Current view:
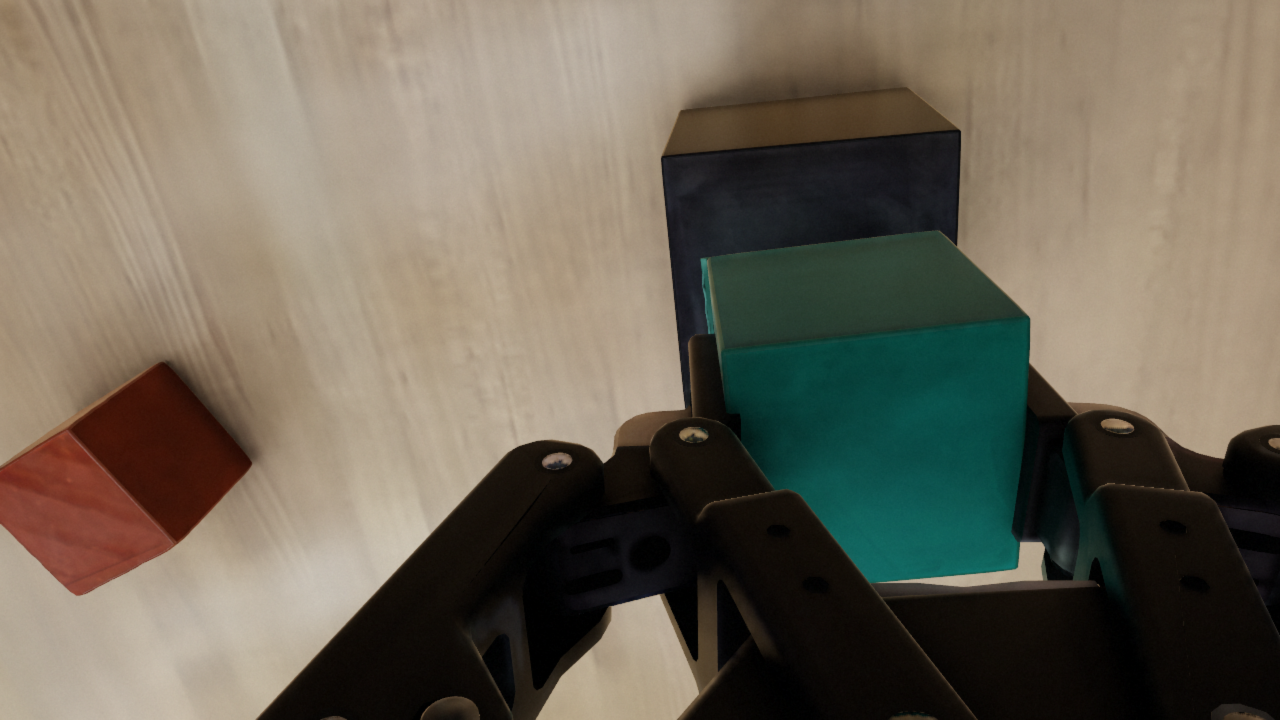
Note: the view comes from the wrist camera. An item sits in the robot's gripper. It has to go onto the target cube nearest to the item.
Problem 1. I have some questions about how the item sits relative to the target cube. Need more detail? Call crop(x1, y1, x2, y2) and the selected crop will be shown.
crop(470, 100, 980, 610)
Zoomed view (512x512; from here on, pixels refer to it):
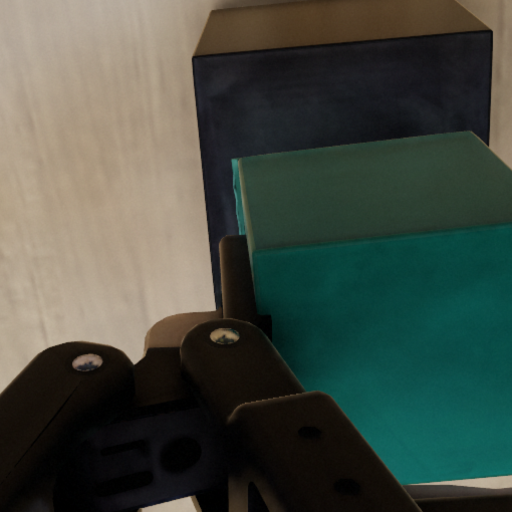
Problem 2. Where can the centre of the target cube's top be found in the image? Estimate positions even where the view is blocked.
(343, 184)
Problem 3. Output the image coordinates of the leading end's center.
(354, 251)
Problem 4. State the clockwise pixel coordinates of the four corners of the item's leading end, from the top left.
(228, 157), (471, 127), (471, 338), (250, 361)
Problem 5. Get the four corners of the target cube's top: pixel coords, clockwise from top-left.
(189, 55), (495, 28), (484, 302), (215, 315)
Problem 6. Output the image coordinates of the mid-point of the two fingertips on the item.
(368, 272)
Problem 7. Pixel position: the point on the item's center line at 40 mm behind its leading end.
(397, 353)
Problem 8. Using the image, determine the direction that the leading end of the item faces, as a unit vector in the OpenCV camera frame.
[0.02, -0.41, 0.91]
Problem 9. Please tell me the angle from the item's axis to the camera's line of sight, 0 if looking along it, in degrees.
25.4°
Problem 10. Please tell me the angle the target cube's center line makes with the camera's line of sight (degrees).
20.5°
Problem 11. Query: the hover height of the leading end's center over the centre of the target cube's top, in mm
37.1 mm
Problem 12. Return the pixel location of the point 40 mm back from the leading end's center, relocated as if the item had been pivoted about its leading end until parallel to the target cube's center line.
(376, 356)
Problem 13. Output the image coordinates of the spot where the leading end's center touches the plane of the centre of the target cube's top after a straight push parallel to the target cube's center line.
(341, 186)
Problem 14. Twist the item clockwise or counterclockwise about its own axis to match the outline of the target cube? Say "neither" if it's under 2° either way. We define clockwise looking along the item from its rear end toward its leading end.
neither
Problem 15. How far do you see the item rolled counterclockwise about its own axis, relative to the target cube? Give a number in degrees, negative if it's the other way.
+1.4
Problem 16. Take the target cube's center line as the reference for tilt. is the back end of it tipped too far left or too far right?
right
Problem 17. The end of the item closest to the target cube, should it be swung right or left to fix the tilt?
It should be swung right.
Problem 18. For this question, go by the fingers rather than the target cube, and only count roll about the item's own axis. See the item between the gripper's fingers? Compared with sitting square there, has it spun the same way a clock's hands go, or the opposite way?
It has spun the opposite way to a clock's hands, by 5.5°.
